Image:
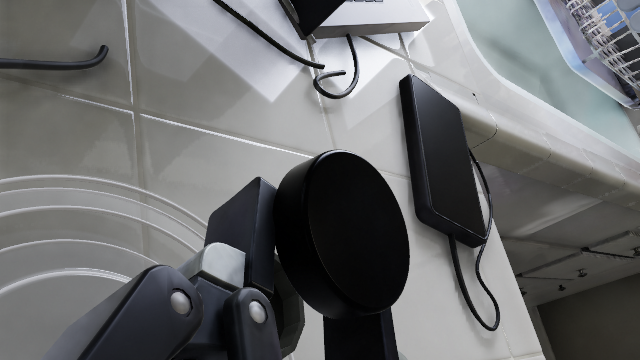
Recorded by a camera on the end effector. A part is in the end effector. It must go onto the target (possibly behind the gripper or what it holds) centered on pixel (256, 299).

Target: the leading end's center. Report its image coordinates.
(330, 237)

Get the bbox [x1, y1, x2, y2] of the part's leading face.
[271, 162, 379, 319]

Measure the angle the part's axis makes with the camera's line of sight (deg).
51°

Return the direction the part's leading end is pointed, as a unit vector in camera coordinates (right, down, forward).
[-0.73, 0.31, 0.61]

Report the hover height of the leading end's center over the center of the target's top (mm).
31 mm

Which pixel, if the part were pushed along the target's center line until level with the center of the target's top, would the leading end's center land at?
(266, 273)

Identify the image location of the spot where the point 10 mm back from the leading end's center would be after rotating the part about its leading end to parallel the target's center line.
(355, 224)

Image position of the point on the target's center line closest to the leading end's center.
(322, 265)

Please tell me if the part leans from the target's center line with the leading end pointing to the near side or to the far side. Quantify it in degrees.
near side, 1°

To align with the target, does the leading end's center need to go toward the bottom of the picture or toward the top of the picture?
down

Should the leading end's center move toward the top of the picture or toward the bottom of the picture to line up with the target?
down

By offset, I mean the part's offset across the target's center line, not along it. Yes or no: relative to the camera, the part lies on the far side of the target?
Yes
